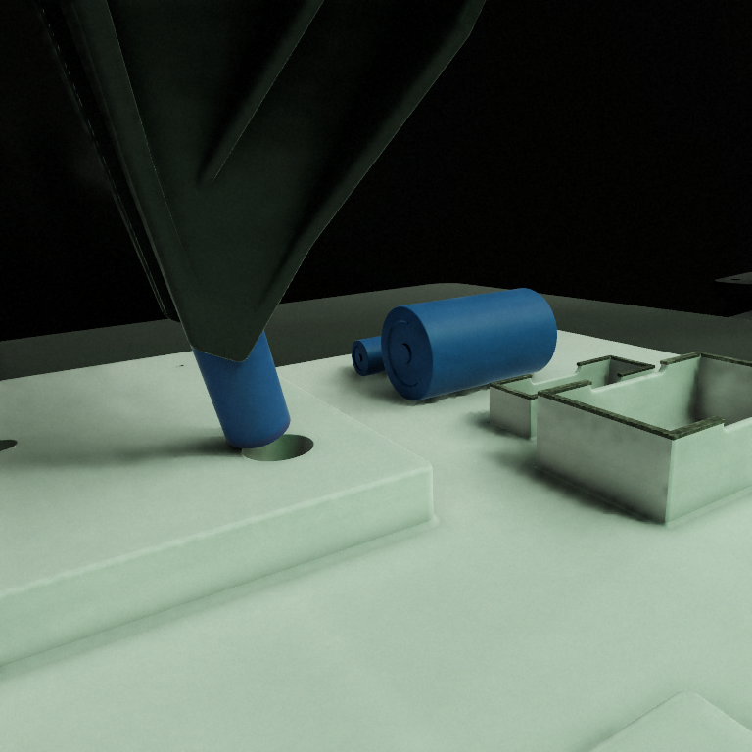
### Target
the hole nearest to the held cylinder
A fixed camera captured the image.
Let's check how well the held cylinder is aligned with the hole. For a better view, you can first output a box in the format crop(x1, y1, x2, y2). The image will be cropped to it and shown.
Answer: crop(170, 300, 360, 490)
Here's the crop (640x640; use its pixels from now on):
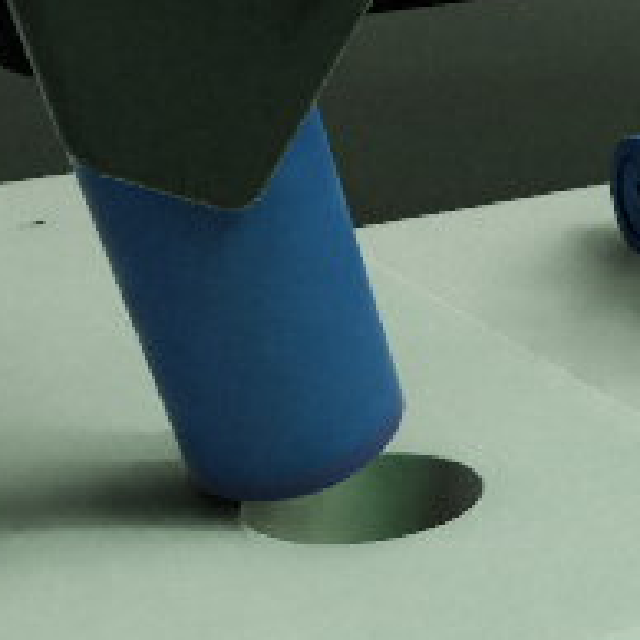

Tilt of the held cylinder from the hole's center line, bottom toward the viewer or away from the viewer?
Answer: Away

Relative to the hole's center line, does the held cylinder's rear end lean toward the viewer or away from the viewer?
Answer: Toward

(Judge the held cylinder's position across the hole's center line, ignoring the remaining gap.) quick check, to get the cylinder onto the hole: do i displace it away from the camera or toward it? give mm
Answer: toward the camera, 3 mm

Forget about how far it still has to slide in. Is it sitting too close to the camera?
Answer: No

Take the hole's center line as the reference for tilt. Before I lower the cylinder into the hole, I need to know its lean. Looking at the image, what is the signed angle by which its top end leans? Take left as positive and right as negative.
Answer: 10°

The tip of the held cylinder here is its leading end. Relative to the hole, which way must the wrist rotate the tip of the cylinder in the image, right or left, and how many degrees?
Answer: Left, 10 degrees

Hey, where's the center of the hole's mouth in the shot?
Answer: x=362, y=495

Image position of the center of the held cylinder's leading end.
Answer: x=296, y=432

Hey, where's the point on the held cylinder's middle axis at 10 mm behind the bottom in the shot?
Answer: x=258, y=320

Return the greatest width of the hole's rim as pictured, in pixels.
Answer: 242 px

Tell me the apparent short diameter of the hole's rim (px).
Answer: 88 px

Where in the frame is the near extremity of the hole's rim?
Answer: x=368, y=541

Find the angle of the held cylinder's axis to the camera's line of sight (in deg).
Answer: 54 degrees

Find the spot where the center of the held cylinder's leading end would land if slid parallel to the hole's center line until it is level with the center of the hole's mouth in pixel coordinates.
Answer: x=302, y=485

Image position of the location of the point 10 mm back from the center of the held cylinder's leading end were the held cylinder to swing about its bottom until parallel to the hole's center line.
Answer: x=283, y=297
